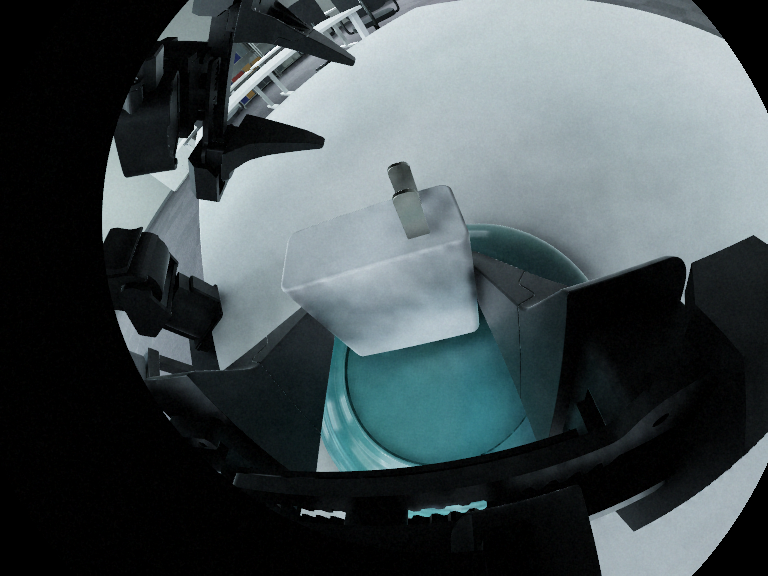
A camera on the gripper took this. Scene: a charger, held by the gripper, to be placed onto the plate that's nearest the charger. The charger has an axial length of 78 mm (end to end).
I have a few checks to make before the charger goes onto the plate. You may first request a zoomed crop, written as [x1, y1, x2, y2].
[270, 136, 710, 576]
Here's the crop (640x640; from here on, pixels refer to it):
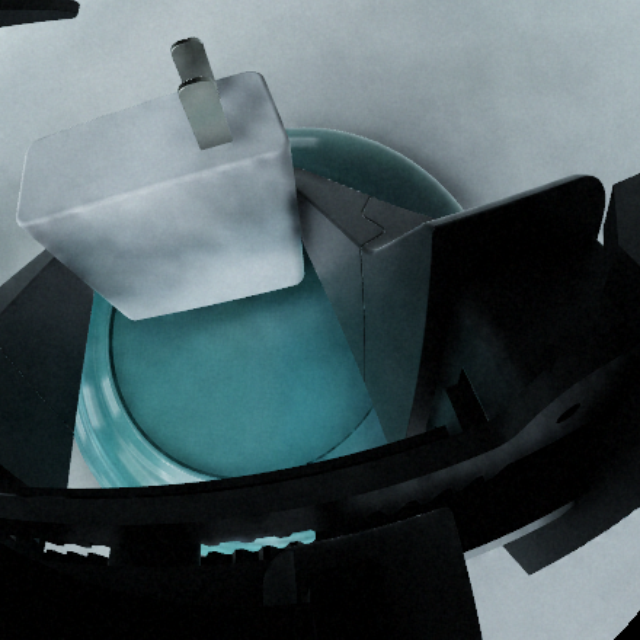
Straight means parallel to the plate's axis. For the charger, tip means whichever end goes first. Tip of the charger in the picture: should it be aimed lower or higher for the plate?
higher
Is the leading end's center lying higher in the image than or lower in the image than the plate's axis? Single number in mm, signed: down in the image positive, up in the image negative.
-16
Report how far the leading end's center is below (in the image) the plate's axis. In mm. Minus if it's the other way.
-16
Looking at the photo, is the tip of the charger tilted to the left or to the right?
To the left.
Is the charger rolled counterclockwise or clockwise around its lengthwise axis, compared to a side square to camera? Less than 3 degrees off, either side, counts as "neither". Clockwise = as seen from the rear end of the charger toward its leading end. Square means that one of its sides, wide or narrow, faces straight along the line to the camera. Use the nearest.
Clockwise
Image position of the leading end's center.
[208, 268]
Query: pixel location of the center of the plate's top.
[242, 320]
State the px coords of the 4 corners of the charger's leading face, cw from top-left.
[123, 254], [287, 213], [307, 283], [127, 323]
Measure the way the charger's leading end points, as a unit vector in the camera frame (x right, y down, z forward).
[0.32, 0.51, 0.80]
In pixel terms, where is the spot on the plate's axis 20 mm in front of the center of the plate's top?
[220, 306]
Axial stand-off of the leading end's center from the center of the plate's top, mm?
9 mm
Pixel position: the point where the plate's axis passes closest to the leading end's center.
[233, 314]
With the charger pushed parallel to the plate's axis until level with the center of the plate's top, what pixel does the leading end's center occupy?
[219, 276]
